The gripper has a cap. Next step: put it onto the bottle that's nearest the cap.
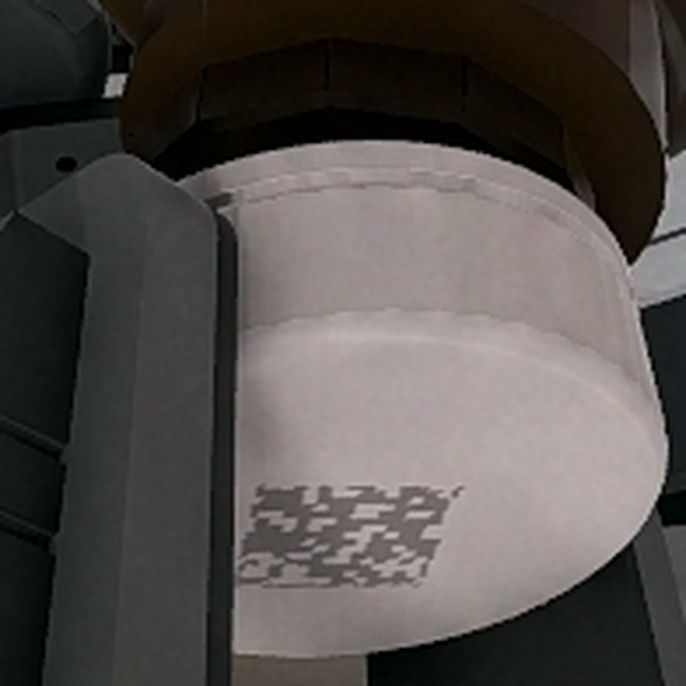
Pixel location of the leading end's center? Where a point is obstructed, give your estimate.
(344, 334)

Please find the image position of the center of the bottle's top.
(352, 262)

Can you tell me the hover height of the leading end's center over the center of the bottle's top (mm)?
4.1

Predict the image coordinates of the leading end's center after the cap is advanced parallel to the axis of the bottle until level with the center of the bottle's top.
(347, 283)

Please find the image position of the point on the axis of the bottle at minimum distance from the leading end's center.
(350, 313)

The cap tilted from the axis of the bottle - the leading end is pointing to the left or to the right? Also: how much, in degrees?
6.1° left

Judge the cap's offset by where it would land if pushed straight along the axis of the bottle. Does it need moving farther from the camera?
No.

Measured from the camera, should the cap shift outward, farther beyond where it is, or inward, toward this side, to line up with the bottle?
Inward

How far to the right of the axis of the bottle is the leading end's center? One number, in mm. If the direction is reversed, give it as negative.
-0.3

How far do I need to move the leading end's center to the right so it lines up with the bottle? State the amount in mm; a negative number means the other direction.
0.3

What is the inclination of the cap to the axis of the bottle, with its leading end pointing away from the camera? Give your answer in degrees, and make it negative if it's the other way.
-0.1
